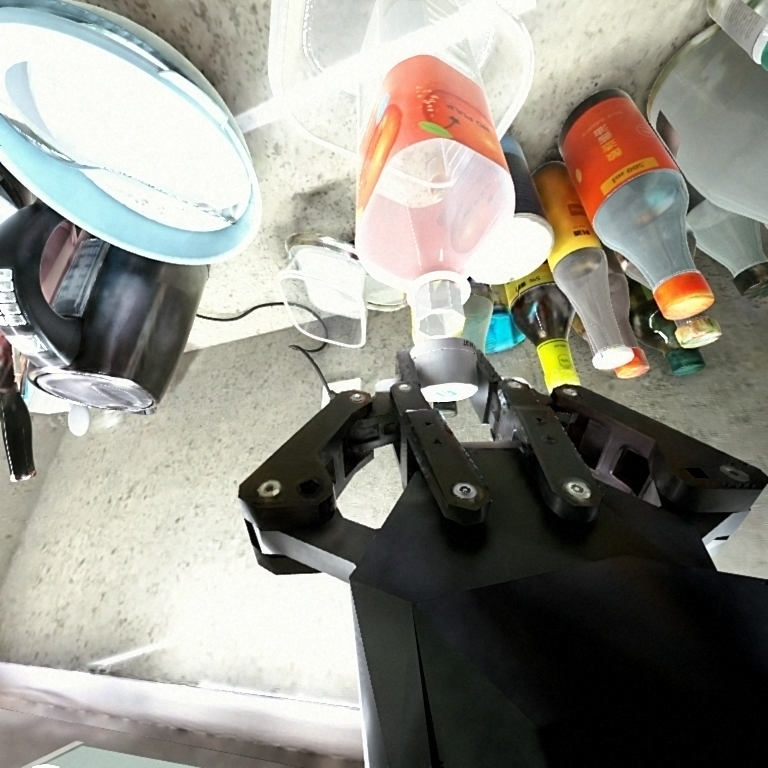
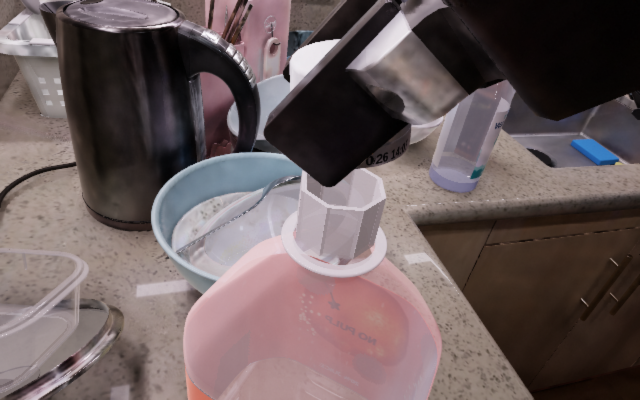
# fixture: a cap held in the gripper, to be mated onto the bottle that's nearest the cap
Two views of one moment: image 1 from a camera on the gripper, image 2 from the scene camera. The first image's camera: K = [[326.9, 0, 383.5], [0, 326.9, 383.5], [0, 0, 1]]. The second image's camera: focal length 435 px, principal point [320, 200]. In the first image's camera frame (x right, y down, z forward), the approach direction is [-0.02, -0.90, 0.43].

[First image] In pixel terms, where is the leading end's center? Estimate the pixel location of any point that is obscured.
[442, 350]
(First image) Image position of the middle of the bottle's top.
[439, 324]
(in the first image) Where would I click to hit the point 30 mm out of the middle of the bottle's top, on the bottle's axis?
[445, 377]
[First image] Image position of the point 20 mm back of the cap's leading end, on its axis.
[446, 389]
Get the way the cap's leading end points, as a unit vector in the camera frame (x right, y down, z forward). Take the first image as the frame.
[-0.04, -0.96, 0.29]
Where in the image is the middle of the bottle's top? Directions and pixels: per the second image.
[343, 183]
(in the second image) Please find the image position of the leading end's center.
[350, 138]
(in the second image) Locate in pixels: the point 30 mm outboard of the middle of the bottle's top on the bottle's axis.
[362, 84]
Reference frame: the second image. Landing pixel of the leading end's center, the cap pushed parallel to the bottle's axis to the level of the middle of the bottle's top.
[341, 184]
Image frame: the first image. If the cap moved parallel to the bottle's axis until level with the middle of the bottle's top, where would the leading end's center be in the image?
[439, 325]
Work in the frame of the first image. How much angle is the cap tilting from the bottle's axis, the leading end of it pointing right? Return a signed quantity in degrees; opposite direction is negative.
1
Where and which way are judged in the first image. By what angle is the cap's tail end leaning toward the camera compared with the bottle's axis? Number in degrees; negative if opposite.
-8
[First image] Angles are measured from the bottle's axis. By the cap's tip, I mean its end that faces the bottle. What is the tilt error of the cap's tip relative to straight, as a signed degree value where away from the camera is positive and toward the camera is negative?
-8°
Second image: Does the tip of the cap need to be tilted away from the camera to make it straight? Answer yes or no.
no
